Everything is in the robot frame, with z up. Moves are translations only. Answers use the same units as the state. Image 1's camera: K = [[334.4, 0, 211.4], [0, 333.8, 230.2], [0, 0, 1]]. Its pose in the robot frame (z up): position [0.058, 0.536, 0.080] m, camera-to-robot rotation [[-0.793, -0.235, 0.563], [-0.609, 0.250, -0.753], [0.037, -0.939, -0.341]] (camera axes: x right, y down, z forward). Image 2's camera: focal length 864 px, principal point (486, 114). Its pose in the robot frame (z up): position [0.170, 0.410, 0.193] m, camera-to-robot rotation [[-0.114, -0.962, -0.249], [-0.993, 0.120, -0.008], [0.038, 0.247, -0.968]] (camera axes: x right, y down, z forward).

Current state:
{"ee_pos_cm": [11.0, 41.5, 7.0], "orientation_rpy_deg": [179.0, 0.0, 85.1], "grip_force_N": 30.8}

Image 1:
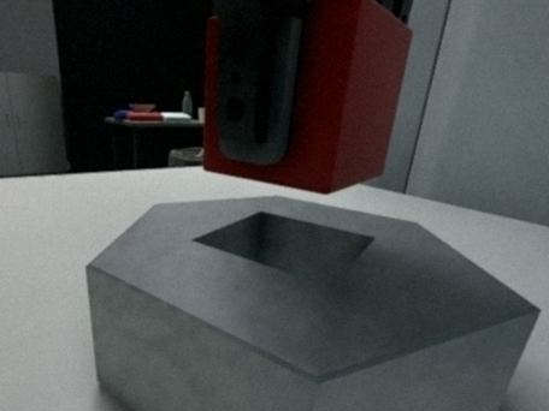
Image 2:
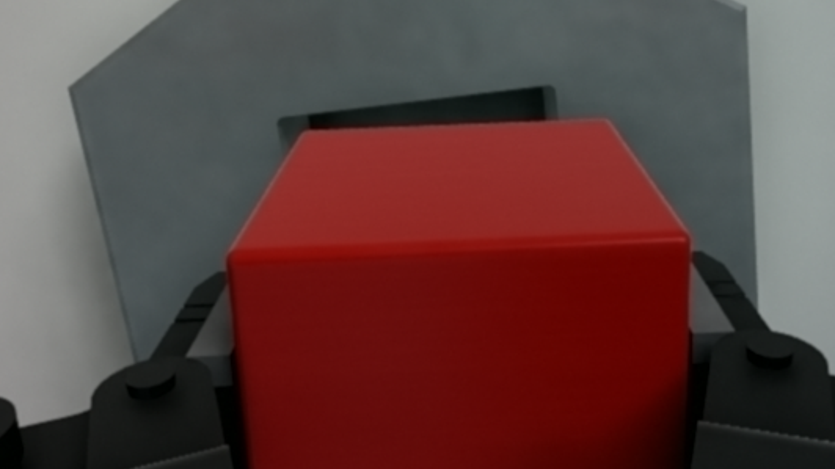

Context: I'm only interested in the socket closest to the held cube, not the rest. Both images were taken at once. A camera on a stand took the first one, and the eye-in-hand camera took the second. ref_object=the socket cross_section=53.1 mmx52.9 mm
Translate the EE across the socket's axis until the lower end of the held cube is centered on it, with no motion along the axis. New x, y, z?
[10.7, 42.1, 7.0]
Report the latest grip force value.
30.8 N
